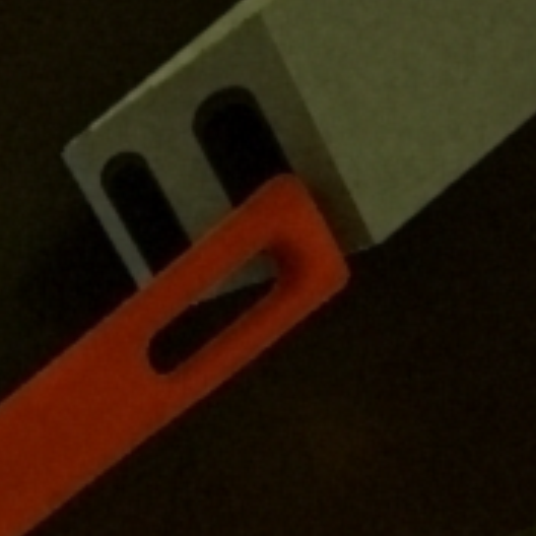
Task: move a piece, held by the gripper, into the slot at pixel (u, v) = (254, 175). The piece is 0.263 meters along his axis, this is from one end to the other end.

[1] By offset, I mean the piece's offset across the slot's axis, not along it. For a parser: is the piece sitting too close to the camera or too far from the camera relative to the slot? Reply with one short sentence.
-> It is too close to the camera.
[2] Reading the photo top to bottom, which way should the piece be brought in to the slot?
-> Toward the top
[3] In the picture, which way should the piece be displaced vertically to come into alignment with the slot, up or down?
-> Up
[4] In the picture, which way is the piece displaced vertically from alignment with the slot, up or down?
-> Down
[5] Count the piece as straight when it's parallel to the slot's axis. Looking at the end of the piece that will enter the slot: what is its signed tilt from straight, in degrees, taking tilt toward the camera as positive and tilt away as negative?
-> 7°
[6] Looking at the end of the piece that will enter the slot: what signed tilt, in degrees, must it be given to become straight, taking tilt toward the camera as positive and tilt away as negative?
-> -7°
